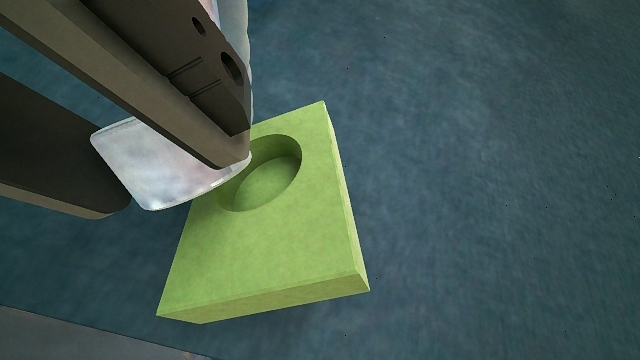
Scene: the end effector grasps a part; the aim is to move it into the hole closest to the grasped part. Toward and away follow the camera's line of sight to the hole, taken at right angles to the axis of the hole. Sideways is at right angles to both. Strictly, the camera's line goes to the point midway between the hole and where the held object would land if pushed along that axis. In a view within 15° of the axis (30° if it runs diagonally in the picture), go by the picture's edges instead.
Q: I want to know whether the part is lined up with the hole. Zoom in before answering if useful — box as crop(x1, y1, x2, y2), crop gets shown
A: crop(50, 60, 330, 340)
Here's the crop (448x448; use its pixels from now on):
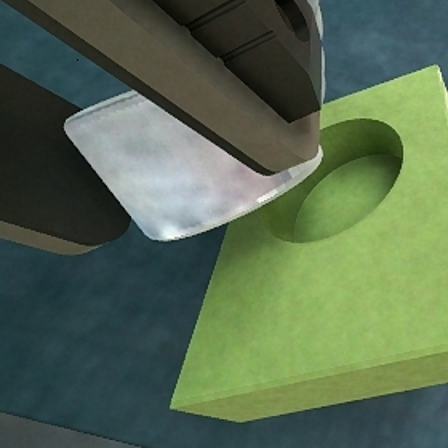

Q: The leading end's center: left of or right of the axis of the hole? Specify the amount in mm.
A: 14.7 mm left

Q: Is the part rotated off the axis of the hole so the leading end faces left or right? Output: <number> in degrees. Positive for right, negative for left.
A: -15

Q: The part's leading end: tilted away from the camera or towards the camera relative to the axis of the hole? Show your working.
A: If it were straight, the part would be seen about 59° from end-on
It's seen about 78° from end-on
Its rear end leans 78 - 59 = 19° away from the camera, so its leading end points towards the camera
Answer: towards
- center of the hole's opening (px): (329, 173)
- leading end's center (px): (244, 192)
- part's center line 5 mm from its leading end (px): (230, 169)
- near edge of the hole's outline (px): (373, 210)
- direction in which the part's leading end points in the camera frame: [0.32, 0.86, 0.40]
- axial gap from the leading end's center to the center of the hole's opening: 8.7 mm
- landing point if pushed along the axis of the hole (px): (273, 217)
